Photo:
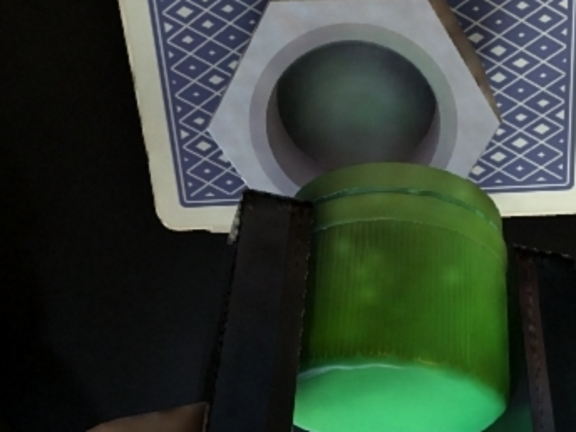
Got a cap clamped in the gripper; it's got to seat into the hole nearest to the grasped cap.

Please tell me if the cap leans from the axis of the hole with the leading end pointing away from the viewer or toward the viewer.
Toward
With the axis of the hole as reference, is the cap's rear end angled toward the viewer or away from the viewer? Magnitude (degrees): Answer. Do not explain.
32° away
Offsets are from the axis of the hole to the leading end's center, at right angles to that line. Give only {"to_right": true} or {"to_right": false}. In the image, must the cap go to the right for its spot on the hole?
{"to_right": false}
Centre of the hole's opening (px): [352, 126]
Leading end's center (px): [393, 223]
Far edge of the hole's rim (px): [348, 205]
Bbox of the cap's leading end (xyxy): [287, 160, 501, 275]
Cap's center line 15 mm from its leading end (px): [388, 342]
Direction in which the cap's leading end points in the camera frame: [0.06, -0.83, 0.56]
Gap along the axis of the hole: 33.4 mm
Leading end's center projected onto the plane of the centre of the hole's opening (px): [393, 127]
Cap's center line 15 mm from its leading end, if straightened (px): [393, 288]
